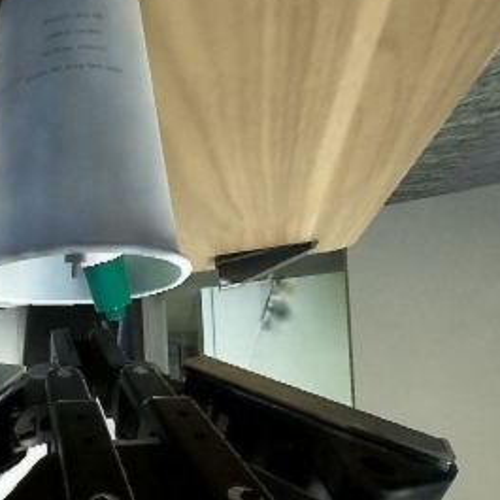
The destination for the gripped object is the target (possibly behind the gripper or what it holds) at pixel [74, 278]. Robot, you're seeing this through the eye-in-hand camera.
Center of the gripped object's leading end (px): (77, 342)
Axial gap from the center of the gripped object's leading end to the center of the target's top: 26.4 mm
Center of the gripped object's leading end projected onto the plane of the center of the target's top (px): (74, 280)
